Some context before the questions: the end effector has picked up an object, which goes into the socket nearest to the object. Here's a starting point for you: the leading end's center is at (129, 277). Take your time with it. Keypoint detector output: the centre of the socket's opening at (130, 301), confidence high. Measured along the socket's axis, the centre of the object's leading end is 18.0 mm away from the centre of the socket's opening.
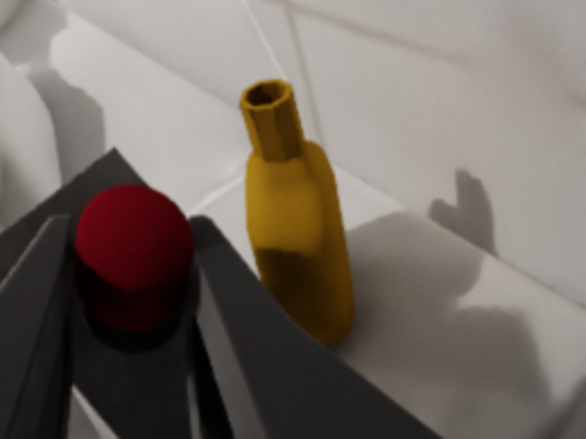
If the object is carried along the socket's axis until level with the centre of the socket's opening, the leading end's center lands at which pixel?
(133, 294)

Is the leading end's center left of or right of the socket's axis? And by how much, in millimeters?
0.5 mm right

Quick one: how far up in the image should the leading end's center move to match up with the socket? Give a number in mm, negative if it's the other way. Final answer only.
-1.3

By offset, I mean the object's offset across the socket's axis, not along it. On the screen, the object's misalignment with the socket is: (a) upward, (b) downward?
(a) upward

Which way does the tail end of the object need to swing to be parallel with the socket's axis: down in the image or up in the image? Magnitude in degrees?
3° down

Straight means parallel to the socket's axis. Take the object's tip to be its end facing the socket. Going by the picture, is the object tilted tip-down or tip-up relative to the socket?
tip-down

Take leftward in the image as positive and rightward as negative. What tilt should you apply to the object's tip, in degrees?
-8°

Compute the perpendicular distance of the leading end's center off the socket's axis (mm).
1.4
